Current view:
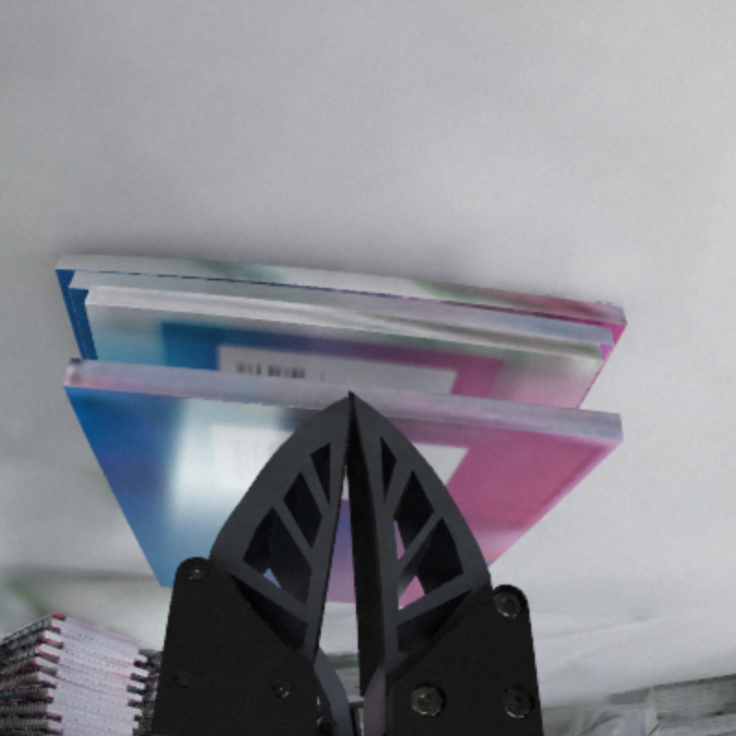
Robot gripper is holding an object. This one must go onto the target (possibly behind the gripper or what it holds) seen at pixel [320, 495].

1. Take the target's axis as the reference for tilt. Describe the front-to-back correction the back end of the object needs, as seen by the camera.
Leaning toward the camera

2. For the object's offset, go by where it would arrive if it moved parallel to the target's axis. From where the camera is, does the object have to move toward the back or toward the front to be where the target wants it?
back
